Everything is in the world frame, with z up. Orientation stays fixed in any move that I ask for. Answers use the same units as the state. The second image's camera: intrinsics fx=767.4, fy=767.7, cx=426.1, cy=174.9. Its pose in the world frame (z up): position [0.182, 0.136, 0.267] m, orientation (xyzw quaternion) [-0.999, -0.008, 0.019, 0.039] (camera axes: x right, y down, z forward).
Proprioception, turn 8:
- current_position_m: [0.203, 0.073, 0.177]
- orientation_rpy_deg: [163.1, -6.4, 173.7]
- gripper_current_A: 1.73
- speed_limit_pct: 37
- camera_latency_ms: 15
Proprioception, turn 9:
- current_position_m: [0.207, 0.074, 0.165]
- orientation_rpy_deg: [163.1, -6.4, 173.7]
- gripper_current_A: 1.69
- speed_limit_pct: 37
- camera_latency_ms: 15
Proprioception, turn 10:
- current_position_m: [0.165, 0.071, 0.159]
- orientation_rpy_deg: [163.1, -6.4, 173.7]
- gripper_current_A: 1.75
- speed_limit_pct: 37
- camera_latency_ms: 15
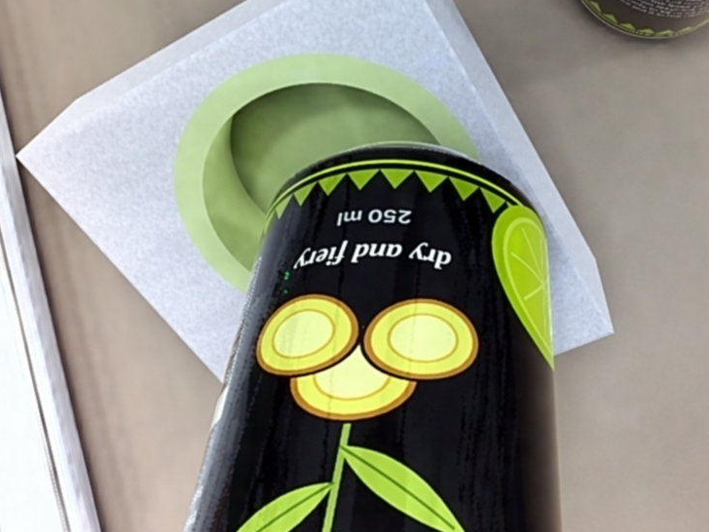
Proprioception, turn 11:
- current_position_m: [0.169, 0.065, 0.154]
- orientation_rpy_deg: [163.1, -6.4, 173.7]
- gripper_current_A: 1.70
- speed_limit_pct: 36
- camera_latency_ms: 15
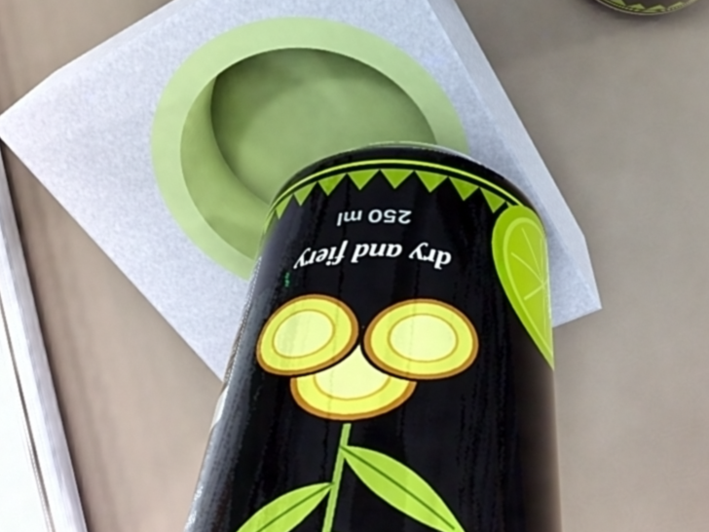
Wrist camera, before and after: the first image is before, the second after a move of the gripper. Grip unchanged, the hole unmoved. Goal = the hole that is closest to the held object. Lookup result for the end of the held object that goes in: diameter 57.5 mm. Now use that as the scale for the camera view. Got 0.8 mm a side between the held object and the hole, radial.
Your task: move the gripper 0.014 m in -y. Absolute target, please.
[0.169, 0.051, 0.154]
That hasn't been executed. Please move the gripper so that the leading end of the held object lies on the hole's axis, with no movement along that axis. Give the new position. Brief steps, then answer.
Now at [0.169, 0.065, 0.154]
Move by [-0.023, 0.002, 0.002]
x: 0.169 - 0.023 = 0.146
y: 0.065 + 0.002 = 0.067
z: 0.154 + 0.002 = 0.156
So: [0.146, 0.067, 0.156]
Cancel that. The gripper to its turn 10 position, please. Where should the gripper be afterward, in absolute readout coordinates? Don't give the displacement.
[0.165, 0.071, 0.159]
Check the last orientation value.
[163.1, -6.4, 173.7]
